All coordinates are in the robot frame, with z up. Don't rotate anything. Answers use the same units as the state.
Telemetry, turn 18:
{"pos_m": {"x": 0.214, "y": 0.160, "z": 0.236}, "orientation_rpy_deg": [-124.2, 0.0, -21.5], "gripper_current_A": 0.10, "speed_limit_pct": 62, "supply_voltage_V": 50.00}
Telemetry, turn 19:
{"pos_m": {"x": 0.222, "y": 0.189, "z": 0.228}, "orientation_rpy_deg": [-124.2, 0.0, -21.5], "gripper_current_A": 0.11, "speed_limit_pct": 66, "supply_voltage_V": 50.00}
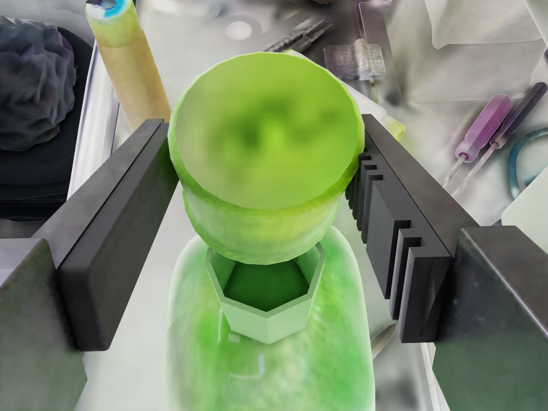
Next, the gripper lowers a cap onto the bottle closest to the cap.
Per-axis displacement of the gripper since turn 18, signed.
{"x": 0.008, "y": 0.029, "z": -0.008}

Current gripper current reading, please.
0.11 A

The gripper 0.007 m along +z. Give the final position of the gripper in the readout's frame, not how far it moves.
{"x": 0.222, "y": 0.189, "z": 0.235}
